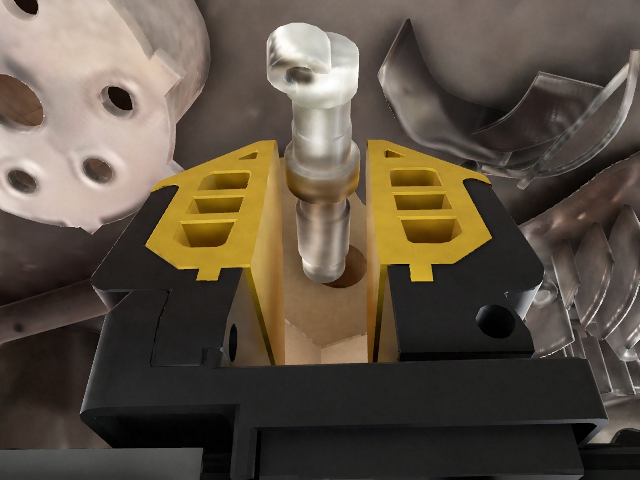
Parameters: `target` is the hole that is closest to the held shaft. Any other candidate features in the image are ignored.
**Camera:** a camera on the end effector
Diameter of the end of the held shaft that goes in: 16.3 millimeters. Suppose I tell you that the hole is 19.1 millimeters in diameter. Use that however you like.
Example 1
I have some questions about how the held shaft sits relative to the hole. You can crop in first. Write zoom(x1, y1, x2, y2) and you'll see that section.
zoom(190, 110, 420, 340)
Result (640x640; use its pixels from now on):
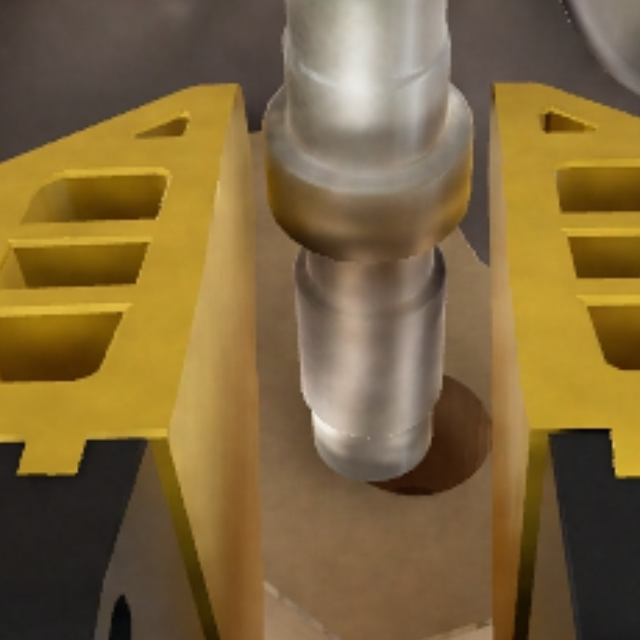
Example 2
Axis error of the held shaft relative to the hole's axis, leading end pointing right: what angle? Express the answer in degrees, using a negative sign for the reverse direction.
0
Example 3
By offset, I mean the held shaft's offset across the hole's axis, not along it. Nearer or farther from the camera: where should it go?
farther
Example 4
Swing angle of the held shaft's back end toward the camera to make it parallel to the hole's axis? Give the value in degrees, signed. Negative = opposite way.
0
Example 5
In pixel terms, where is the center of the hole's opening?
(414, 430)
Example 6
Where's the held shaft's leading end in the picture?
(372, 436)
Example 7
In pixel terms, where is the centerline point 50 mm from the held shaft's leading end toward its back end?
(369, 120)
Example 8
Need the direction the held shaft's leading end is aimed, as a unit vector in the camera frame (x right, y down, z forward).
[0.01, 0.64, 0.77]
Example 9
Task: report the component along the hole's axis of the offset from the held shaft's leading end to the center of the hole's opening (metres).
0.0030 m
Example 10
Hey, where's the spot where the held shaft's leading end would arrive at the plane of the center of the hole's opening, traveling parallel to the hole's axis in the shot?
(372, 451)
